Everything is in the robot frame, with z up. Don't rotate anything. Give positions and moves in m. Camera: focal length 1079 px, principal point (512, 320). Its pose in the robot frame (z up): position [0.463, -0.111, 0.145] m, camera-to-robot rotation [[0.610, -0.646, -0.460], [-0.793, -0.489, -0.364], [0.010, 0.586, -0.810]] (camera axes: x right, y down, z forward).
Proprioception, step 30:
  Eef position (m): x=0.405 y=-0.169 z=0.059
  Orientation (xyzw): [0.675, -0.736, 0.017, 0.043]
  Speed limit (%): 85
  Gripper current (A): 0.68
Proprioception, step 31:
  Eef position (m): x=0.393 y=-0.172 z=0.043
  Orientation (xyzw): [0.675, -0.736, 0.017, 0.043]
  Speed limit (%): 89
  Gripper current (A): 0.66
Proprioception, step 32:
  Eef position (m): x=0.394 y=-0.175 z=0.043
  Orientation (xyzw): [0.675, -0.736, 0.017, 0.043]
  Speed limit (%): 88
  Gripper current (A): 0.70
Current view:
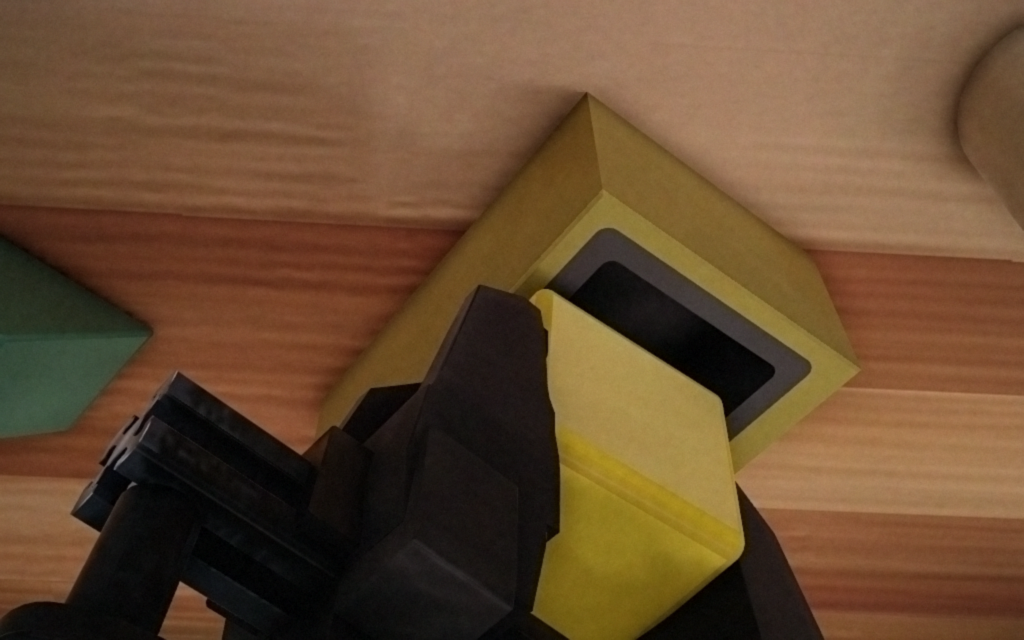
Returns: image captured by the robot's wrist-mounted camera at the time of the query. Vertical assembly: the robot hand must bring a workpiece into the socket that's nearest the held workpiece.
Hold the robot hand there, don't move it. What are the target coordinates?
x=0.394 y=-0.175 z=0.043

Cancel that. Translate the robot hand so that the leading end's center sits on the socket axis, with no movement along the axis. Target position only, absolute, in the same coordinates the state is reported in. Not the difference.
x=0.399 y=-0.181 z=0.043

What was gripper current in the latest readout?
0.70 A
